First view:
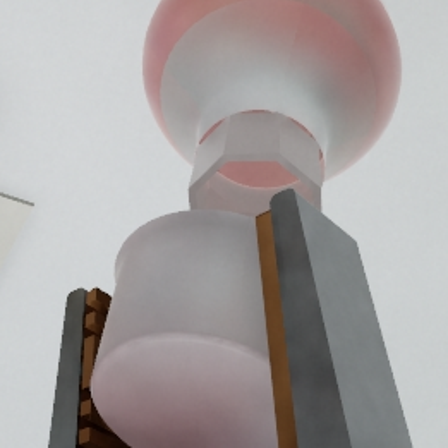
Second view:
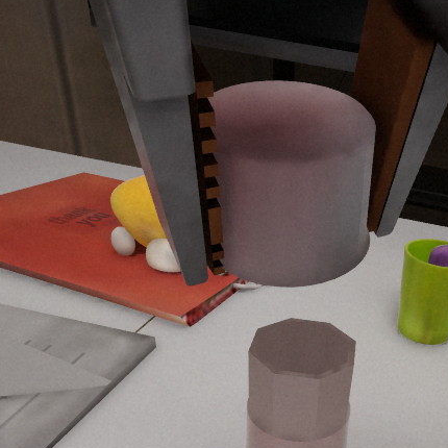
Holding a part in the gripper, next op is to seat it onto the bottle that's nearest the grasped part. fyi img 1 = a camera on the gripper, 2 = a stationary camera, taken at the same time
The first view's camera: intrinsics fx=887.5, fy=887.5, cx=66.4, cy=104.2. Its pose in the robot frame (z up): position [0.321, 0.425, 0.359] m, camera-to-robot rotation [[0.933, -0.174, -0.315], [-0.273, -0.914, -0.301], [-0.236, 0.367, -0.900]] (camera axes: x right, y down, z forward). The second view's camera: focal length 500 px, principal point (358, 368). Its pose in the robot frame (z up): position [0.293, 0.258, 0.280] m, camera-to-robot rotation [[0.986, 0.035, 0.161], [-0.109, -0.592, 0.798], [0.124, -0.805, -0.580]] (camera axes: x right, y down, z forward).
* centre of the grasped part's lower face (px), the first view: (216, 287)
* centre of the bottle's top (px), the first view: (254, 212)
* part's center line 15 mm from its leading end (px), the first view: (204, 367)
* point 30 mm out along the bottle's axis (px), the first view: (244, 310)
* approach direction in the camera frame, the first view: [0.24, -0.37, 0.90]
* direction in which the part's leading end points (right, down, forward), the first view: [0.24, -0.57, 0.79]
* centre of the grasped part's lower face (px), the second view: (288, 234)
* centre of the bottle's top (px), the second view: (304, 345)
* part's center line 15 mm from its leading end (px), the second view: (286, 159)
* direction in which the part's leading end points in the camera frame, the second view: [-0.07, 0.65, 0.75]
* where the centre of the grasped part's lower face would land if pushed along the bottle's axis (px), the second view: (284, 342)
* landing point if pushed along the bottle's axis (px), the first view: (228, 209)
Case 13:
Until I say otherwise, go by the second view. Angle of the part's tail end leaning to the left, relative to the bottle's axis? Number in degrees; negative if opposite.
3.7
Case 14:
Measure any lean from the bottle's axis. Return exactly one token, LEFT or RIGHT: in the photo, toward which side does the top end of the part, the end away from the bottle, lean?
LEFT
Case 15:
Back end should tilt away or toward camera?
away
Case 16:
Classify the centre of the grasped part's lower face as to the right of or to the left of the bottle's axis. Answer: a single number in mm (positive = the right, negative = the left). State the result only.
-4
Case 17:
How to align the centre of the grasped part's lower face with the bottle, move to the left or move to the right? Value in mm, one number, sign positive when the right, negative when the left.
4
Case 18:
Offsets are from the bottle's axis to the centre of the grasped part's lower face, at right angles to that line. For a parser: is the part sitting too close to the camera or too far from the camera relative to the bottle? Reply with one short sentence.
It is too far from the camera.
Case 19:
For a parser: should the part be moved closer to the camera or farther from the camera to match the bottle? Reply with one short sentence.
It should be moved closer to the camera.
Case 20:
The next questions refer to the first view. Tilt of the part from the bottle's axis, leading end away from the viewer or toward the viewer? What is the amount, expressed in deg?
13.5° toward
